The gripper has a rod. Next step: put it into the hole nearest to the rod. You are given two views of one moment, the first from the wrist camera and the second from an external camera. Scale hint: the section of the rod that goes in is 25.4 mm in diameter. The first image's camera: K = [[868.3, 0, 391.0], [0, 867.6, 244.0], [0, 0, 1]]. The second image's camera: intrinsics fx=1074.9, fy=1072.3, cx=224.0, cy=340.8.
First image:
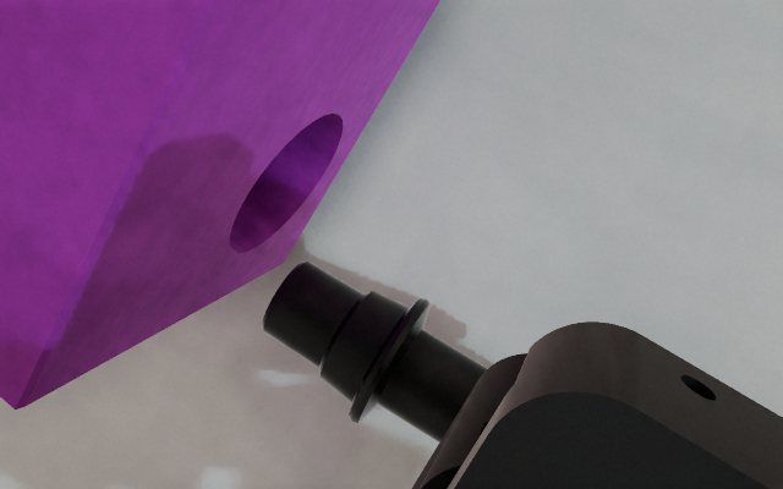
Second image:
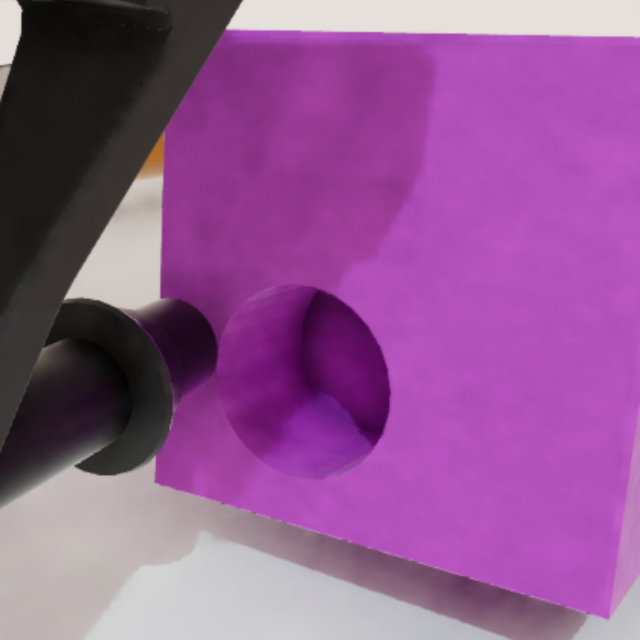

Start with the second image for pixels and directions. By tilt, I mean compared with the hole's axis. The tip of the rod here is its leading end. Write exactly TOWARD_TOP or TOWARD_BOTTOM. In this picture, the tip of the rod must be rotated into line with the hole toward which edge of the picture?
TOWARD_BOTTOM
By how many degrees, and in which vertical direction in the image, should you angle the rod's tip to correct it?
6° down
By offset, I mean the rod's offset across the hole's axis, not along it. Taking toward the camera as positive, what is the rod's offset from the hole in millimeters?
-11 mm
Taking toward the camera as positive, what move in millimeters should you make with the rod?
11 mm
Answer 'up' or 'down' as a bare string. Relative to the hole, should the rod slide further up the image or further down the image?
down
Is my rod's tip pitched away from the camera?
Yes.
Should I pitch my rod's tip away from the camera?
No.
